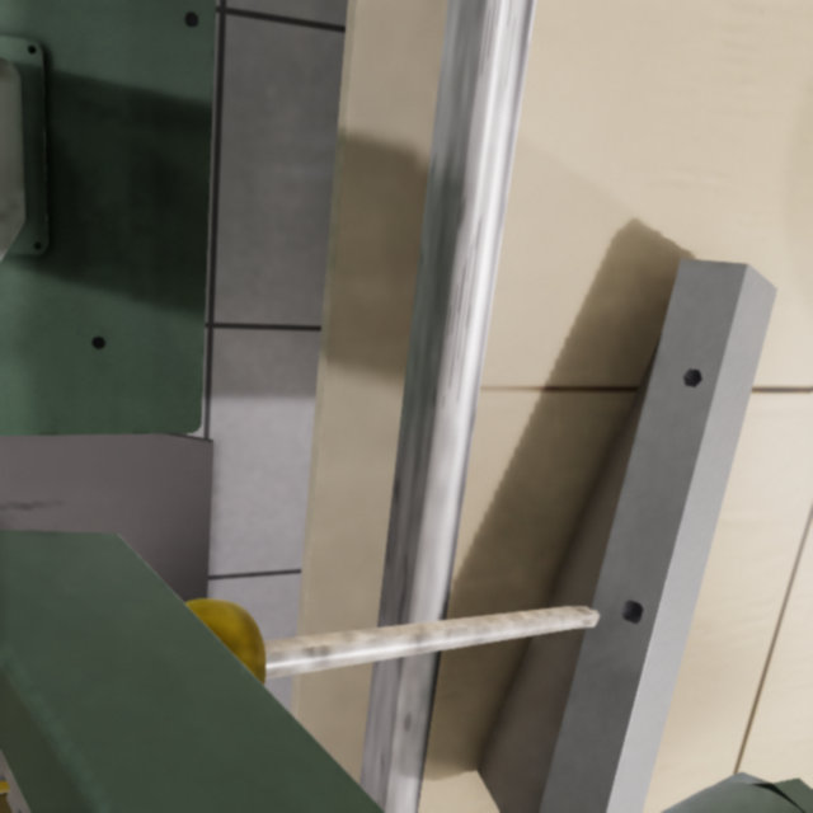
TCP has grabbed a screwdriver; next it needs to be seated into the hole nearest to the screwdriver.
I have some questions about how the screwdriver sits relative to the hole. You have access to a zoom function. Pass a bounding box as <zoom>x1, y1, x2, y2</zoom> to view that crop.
<zoom>570, 500, 760, 690</zoom>
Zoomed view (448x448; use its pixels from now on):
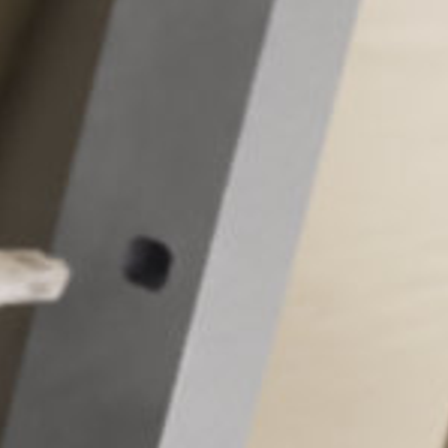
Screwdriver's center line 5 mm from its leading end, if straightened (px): [43, 275]
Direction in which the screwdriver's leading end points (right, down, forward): [0.62, 0.14, 0.77]
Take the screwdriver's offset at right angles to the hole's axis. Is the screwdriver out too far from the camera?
No
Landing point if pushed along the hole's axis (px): [181, 261]
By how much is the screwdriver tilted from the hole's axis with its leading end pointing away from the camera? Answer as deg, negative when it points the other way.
+1
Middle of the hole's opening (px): [146, 263]
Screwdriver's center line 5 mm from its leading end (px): [44, 275]
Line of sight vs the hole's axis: 25 degrees
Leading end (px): [64, 273]
